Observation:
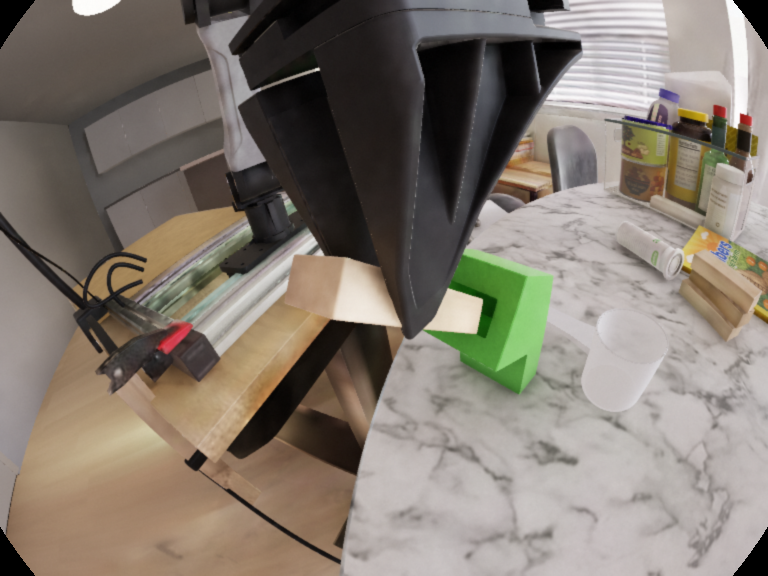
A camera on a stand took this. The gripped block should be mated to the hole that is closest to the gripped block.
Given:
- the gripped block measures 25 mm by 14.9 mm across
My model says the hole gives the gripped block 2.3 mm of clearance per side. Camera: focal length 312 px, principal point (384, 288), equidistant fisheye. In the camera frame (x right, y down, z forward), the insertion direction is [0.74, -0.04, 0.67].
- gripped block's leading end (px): (455, 312)
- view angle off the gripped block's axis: 30°
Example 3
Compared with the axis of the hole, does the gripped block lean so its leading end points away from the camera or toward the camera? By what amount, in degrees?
away, 7°
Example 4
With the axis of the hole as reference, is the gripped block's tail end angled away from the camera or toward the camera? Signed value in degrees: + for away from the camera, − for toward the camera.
-7
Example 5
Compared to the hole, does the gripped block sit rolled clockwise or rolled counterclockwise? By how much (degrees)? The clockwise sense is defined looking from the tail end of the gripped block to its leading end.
counterclockwise, 13°
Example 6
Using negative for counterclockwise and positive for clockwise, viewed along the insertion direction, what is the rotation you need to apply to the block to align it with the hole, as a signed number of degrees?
+13°
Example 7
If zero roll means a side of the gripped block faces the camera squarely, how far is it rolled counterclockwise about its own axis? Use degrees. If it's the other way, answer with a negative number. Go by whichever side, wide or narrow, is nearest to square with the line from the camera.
0
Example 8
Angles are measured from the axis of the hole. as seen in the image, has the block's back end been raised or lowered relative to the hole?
it's been raised.
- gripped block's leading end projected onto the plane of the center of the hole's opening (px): (469, 309)
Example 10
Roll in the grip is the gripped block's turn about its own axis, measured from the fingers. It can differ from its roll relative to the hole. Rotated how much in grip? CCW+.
+12°
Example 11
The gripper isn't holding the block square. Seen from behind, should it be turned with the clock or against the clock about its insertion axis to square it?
It should be turned with the clock.
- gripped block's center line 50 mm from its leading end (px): (376, 296)
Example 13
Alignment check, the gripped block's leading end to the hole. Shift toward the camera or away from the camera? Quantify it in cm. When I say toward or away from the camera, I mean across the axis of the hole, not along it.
away, 0.19 cm
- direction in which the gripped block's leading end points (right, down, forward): [0.67, 0.16, 0.72]
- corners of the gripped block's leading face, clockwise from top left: (435, 291), (484, 299), (477, 334), (429, 323)
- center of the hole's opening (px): (465, 307)
